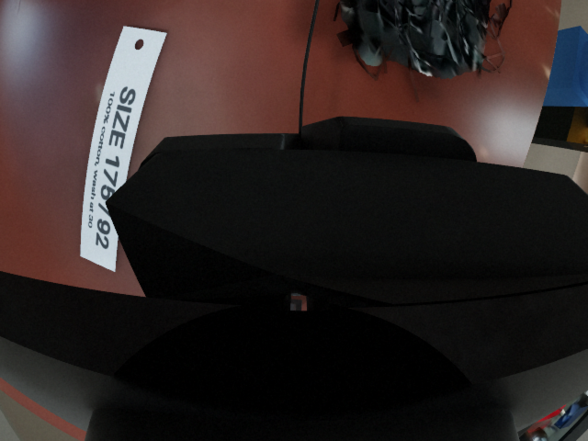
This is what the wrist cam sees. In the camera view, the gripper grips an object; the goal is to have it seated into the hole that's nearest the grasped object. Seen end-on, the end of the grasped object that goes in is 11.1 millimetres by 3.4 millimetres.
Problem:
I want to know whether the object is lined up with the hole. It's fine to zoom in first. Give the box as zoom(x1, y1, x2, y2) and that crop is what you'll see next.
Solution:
zoom(230, 250, 330, 350)
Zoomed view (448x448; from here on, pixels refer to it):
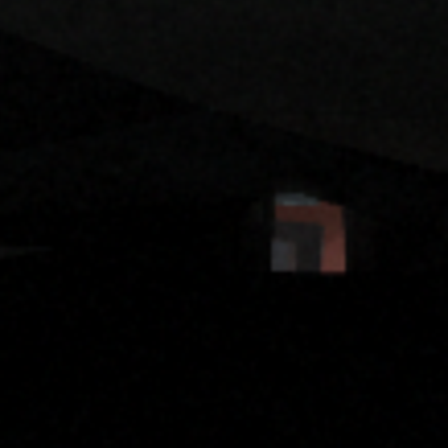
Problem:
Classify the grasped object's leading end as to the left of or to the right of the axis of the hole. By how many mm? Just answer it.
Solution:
right, 3.3 mm
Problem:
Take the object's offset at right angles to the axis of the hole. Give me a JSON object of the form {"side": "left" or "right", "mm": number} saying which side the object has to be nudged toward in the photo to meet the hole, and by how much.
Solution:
{"side": "left", "mm": 3.3}
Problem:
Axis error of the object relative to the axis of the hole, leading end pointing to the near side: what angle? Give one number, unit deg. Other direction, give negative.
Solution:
8
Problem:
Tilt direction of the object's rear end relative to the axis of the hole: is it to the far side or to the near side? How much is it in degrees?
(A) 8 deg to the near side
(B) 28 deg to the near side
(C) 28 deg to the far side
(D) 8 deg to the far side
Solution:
D
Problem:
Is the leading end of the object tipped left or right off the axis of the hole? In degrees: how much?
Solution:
right, 2 deg
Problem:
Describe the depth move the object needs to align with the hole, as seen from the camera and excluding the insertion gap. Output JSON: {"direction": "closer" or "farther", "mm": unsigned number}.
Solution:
{"direction": "farther", "mm": 2.5}
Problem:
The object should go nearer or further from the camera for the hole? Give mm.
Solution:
Further, 2.5 mm.
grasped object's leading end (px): (275, 197)
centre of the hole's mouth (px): (240, 252)
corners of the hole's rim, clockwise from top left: (192, 232), (290, 243), (288, 272), (188, 261)
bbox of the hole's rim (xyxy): [188, 232, 290, 272]
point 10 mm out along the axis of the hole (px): (245, 204)
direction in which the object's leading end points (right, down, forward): [-0.06, 0.86, 0.50]
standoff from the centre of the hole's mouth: 15.2 mm
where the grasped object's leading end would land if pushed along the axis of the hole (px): (264, 272)
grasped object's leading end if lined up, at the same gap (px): (249, 177)
